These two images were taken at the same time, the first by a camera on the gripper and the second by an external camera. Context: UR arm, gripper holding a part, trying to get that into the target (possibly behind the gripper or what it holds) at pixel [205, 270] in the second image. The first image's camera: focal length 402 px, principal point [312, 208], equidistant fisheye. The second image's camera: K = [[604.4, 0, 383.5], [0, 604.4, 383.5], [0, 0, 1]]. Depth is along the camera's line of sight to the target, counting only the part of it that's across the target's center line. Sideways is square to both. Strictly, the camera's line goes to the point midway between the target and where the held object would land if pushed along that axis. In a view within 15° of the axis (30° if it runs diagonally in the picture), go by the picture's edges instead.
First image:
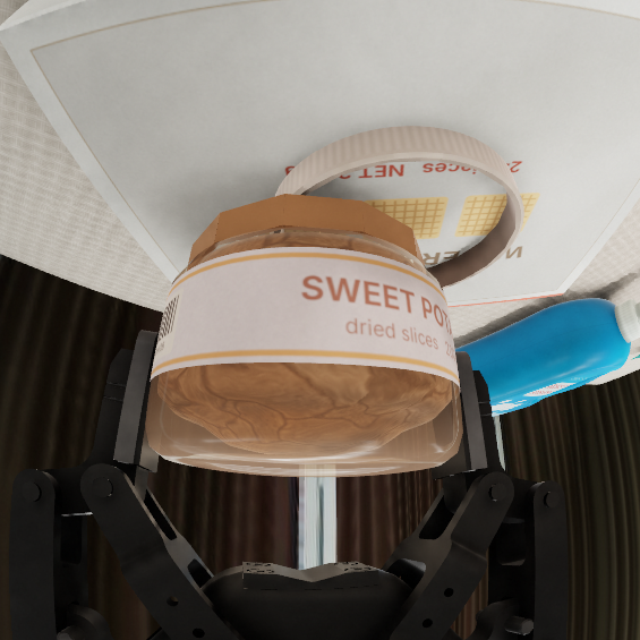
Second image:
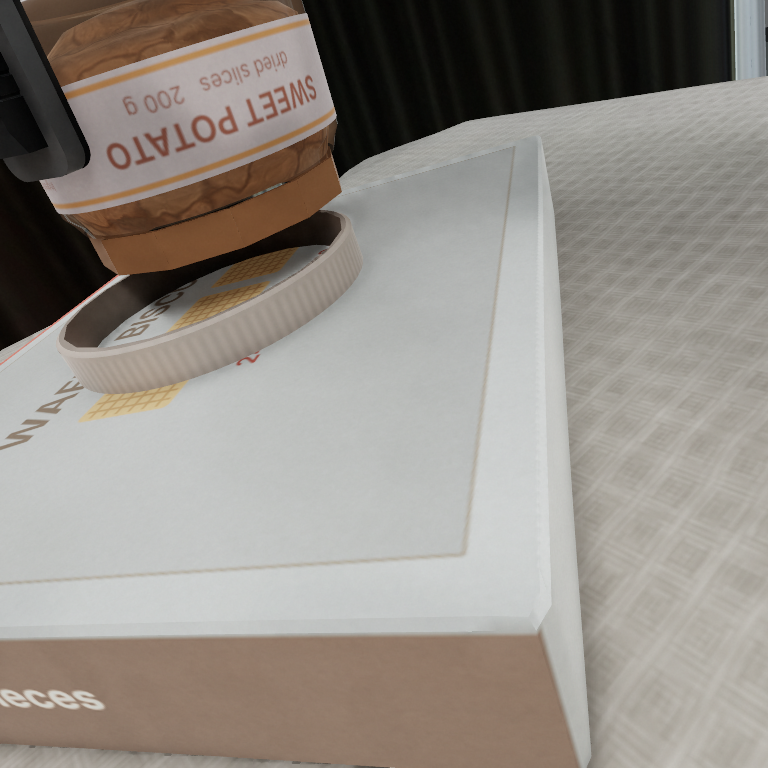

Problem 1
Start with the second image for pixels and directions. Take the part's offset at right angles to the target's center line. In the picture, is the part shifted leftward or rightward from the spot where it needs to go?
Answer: It's shifted rightward.
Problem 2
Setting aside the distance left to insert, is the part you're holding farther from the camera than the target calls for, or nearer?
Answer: Farther
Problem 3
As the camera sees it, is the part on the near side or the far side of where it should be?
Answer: the far side
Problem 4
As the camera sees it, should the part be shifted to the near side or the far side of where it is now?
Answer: the near side
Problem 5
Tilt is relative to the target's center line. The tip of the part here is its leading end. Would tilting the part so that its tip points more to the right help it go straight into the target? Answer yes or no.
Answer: yes
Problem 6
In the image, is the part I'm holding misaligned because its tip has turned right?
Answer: No
